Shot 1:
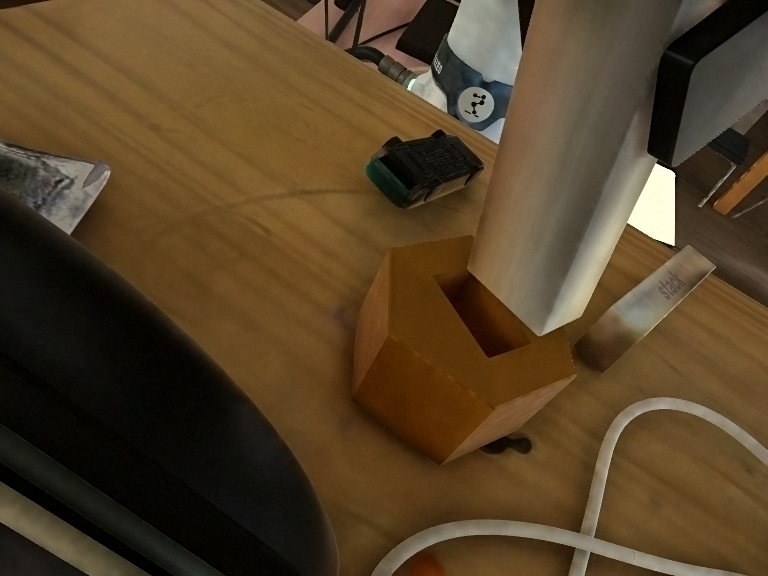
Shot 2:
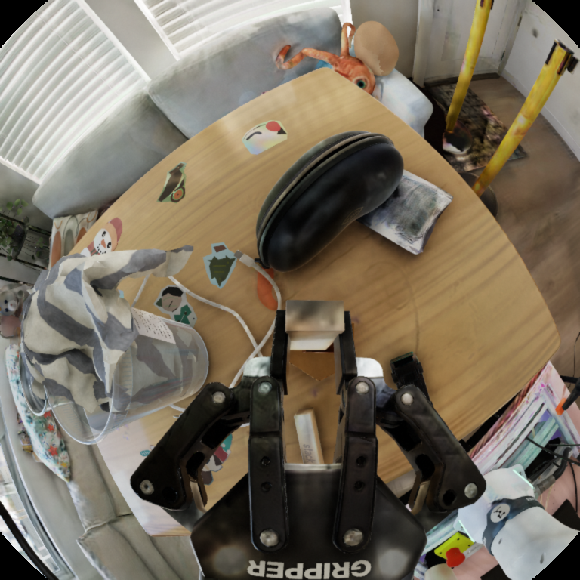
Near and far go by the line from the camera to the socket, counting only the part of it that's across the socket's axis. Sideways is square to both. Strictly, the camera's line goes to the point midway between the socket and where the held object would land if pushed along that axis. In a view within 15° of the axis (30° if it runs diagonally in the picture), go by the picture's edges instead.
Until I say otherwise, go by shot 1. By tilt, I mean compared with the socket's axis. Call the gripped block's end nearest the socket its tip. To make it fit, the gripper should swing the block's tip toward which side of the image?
Left
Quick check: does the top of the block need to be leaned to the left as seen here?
No.
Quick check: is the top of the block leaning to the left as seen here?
Yes.
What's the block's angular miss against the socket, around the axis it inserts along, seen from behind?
2 degrees counterclockwise
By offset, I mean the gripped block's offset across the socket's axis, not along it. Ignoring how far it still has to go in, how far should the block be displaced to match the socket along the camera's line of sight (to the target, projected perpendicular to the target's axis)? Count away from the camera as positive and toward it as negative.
+4.8 mm
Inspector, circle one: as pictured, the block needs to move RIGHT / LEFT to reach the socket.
Left
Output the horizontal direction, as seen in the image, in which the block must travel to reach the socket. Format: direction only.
left
